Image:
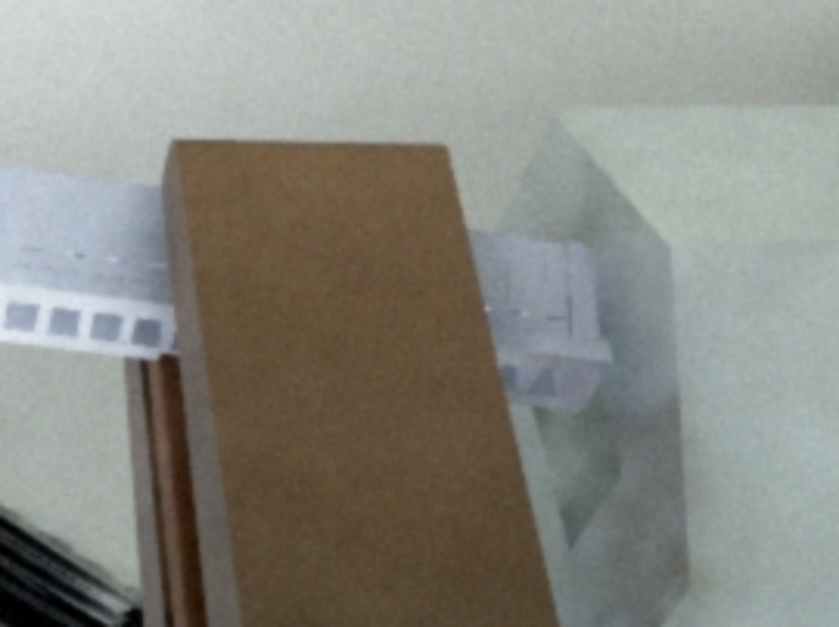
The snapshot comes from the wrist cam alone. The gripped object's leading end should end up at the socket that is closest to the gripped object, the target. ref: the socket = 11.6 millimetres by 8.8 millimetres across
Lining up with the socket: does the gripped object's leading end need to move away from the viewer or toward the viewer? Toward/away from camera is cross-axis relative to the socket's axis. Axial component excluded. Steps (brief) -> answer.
Leading end at (595, 325), socket at (569, 416)
Gap along the axis ≈ 0.5 mm
Pushed straight in, it lands at (603, 325)
Its miss has a component of 39.3 px toward the viewer
Scale that way ≈ 7.42 px/mm
Offset = 39.3 / 7.42 = 5.3 mm
Answer: Away
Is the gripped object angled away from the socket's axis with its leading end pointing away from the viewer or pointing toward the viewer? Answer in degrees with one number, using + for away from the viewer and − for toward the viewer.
-7
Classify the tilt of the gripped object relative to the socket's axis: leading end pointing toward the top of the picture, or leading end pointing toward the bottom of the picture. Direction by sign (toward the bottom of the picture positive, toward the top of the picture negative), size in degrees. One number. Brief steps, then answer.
Leading end at (595, 325)
20 mm back along its center line: (206, 274)
If it were straight, that would be at (212, 342)
The difference has a component of 70.1 px toward the top of the picture
At about 20.56 px/mm, that's 70.1 / 20.56 = 3.4 mm
Its back end leans asin(3.4 / 20) = 10° that way, so its leading end points toward the bottom of the picture
Answer: 10
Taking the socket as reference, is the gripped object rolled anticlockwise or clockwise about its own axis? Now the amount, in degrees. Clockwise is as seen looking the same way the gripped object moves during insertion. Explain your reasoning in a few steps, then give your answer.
Across its leading end, its midline runs from (591, 265) to (598, 388)
Matched to the socket, that would run from (592, 264) to (598, 389)
So it's rolled about 2° anticlockwise
Answer: 2 degrees anticlockwise
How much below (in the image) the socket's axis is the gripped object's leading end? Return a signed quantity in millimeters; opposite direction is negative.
-4.6
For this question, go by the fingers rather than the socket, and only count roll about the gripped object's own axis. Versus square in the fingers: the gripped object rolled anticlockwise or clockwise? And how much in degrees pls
1 degree anticlockwise
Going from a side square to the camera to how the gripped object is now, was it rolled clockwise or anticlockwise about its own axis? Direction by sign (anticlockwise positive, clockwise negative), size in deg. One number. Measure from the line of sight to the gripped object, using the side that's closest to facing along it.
36
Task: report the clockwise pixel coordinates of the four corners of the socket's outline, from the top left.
(568, 279), (622, 473), (569, 552), (520, 364)
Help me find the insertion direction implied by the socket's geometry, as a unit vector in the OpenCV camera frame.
[0.94, -0.01, 0.35]
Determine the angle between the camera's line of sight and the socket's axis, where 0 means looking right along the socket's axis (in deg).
68
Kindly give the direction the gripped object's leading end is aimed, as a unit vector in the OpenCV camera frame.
[0.97, 0.14, 0.21]
